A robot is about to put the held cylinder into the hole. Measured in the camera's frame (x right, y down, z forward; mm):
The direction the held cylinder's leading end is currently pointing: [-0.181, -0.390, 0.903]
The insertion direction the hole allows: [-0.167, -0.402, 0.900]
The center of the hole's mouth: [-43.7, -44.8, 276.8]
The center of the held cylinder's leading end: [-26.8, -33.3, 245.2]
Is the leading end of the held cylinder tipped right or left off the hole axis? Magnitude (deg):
1° left

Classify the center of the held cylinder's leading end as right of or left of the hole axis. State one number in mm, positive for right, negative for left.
11

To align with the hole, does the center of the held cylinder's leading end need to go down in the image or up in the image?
down

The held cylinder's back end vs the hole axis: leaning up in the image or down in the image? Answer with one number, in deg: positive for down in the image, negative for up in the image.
-1
